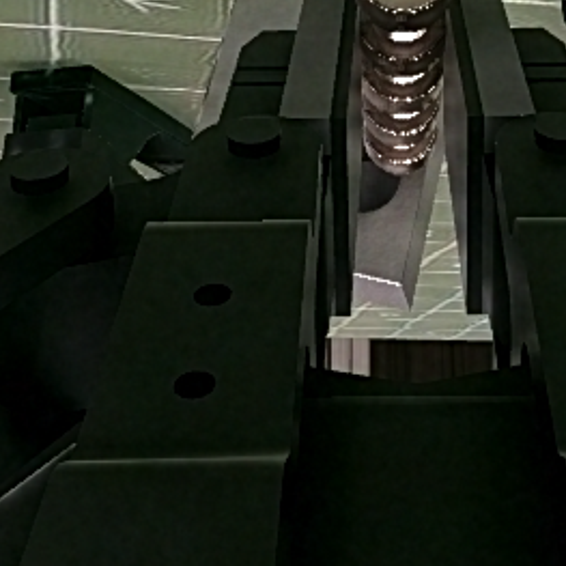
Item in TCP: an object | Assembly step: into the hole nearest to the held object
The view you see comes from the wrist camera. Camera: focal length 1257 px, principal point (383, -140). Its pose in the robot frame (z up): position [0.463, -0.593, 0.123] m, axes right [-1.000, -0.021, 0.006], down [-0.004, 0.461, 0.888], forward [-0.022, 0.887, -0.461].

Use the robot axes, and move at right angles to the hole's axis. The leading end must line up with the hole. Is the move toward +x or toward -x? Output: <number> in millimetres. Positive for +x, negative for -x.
6.2
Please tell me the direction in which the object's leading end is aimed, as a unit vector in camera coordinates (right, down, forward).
[0.01, 0.47, 0.88]
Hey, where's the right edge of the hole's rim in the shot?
(400, 174)
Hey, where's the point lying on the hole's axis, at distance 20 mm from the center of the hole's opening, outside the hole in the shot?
(352, 143)
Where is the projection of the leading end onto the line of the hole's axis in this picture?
(362, 173)
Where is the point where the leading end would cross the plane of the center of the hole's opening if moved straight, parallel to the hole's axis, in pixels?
(400, 154)
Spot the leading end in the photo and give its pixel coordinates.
(400, 152)
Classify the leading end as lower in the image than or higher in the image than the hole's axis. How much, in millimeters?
Higher, 3.3 mm
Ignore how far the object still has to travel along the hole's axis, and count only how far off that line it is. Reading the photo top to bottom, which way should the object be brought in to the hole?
Toward the bottom
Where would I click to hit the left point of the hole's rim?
(325, 175)
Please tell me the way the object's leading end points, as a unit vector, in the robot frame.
[-0.03, 1.00, 0.01]
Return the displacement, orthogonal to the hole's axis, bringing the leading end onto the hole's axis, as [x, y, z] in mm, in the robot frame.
[6.2, 0.6, 3.2]
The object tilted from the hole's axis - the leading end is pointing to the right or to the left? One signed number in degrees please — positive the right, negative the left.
-4
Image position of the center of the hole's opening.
(363, 174)
